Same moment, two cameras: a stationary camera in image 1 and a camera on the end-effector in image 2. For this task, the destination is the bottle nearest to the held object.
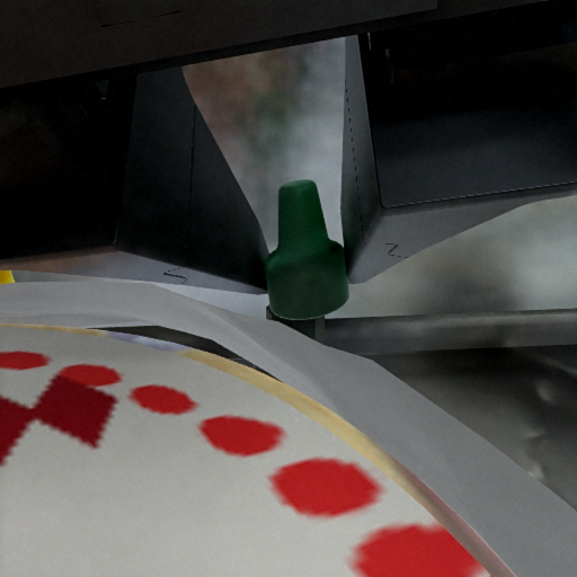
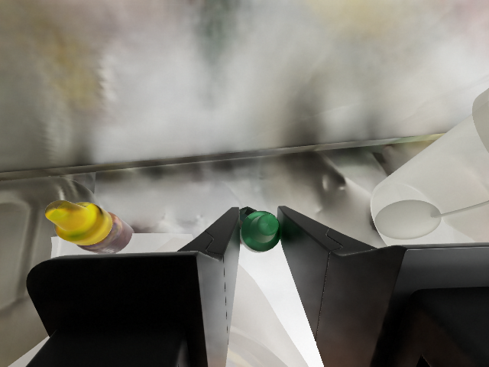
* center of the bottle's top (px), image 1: (295, 307)
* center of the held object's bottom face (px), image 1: (310, 303)
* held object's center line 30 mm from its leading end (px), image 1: (291, 186)
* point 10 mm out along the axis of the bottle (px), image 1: (295, 272)
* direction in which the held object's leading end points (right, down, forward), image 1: [0.16, 0.91, 0.37]
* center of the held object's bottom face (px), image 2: (258, 233)
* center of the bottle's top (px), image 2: (247, 219)
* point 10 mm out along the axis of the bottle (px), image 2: (251, 214)
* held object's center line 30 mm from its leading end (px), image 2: (264, 223)
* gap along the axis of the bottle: 0.51 cm
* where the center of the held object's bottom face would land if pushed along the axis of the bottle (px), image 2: (256, 235)
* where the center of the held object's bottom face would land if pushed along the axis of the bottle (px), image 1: (310, 321)

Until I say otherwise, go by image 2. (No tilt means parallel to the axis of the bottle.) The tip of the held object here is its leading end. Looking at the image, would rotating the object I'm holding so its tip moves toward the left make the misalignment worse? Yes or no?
No

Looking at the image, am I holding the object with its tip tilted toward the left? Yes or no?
No

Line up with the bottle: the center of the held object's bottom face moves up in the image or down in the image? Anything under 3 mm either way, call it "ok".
up

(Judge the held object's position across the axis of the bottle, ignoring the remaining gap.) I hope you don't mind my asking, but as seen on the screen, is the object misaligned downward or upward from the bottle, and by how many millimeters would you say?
Downward, 8.8 mm

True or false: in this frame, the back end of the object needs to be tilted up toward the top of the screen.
True

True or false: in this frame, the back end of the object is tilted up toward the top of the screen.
False

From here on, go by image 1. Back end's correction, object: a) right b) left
a

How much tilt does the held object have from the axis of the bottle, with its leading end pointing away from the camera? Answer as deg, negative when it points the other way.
2
